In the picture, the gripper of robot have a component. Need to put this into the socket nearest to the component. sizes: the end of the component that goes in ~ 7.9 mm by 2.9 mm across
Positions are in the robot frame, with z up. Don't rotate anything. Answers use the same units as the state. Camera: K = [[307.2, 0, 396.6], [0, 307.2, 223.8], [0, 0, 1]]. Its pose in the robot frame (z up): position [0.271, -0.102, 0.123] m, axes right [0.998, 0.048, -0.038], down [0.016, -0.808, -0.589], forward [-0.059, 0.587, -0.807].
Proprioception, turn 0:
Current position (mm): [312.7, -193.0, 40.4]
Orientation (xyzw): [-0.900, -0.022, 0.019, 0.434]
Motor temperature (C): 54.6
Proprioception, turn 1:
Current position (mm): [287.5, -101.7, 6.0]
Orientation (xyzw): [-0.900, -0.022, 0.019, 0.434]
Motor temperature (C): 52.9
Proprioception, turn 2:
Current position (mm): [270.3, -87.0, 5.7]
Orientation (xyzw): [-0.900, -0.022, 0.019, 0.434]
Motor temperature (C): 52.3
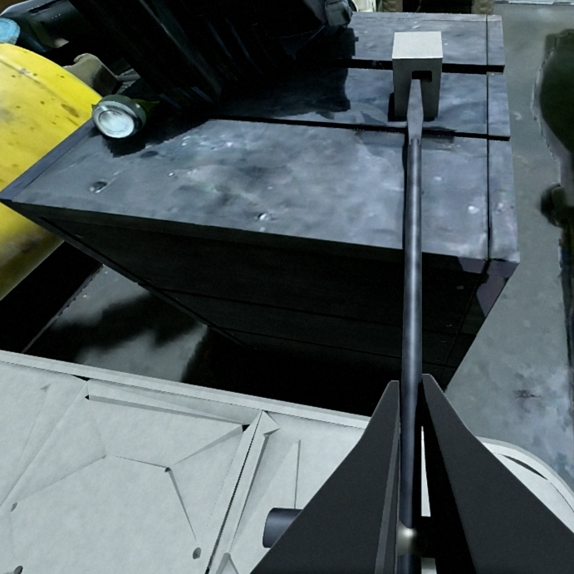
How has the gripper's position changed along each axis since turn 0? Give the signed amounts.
[-42.4, 106.0, -34.7]

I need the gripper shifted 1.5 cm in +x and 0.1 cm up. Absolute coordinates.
[285.3, -87.0, 6.7]
